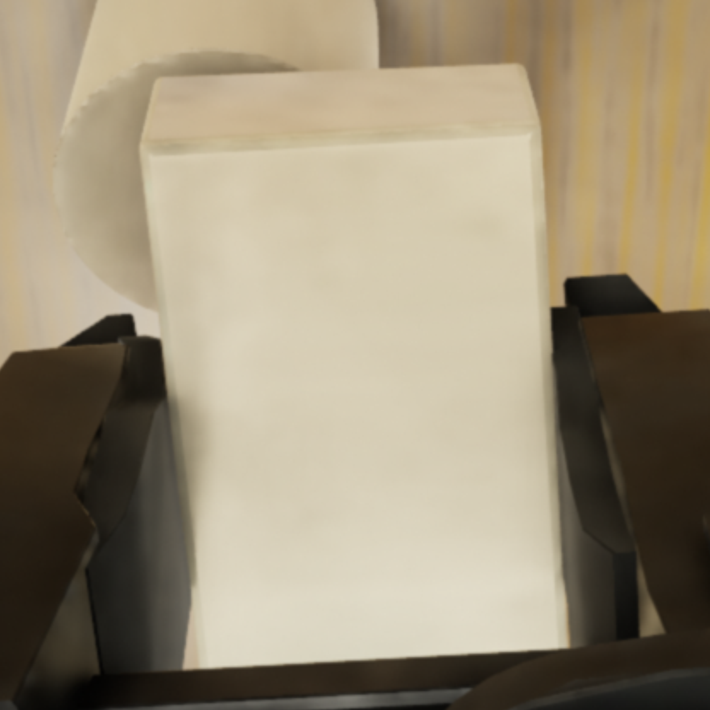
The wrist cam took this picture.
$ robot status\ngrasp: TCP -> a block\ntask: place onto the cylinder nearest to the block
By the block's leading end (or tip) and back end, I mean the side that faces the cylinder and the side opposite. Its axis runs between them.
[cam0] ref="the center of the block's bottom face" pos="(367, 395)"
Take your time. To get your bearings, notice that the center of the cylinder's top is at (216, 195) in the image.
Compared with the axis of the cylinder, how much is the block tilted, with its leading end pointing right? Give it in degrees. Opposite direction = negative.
1

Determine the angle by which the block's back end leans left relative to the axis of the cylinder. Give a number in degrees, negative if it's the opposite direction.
1

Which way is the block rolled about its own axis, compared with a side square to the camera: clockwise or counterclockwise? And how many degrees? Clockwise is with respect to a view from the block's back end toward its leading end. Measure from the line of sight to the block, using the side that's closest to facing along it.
Counterclockwise, 4 degrees

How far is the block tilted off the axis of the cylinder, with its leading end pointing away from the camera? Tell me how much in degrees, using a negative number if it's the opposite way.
12

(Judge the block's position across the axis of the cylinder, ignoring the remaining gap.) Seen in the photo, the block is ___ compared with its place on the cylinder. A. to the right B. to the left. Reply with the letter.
A

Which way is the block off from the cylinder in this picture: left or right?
right

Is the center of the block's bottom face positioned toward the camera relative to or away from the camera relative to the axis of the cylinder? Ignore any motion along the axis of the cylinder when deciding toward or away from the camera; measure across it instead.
Away

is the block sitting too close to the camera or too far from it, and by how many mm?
too far from the camera, 12.9 mm

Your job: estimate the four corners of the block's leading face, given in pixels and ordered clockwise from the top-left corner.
(153, 78), (526, 52), (556, 678), (229, 694)

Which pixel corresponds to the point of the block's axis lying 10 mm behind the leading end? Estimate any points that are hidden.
(367, 459)

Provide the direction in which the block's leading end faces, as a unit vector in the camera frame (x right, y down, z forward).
[0.03, -0.32, 0.95]

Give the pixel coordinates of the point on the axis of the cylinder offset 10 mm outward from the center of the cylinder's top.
(208, 265)

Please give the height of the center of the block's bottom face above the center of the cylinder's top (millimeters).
10.9 mm

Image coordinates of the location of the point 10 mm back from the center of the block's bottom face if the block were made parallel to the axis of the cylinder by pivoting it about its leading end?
(368, 479)

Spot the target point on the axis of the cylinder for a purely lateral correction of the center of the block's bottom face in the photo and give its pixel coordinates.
(207, 272)

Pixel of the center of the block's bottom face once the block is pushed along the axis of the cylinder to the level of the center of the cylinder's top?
(365, 314)
